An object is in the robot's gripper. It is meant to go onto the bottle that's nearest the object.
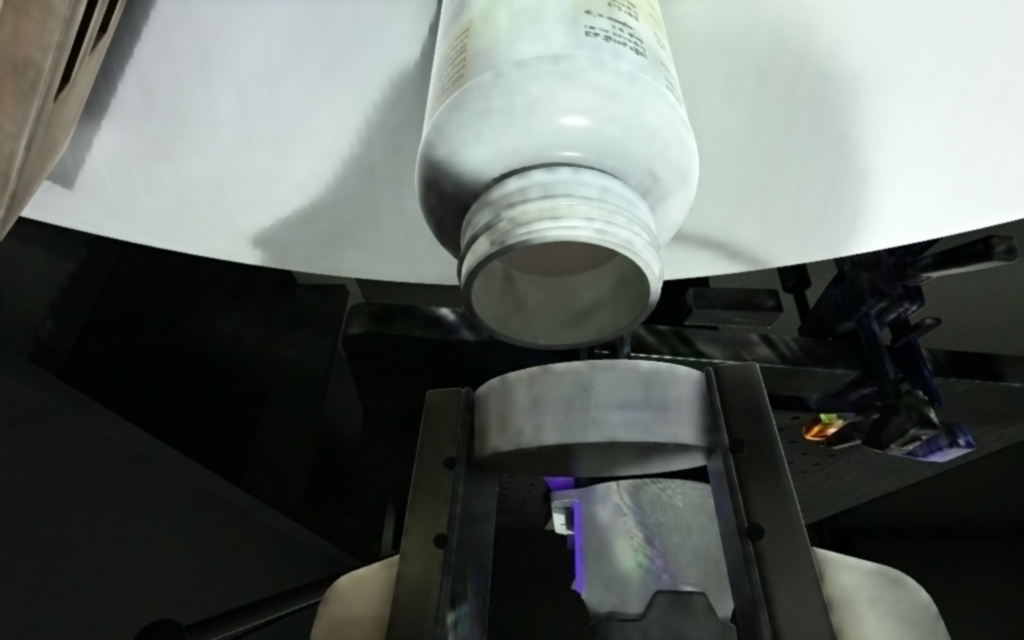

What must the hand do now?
Tilt the object's tail end 11° toward the viewer, pivoting on its leading end. Move the object 4 mm to the left and 6 mm toward the viewer. Then push it straight on.
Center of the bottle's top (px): [559, 300]
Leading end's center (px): [590, 396]
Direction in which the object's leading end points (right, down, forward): [-0.01, -0.92, 0.38]
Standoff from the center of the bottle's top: 16 mm
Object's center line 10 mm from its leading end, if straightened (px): [595, 453]
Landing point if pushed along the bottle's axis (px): [585, 319]
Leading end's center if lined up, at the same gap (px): [562, 380]
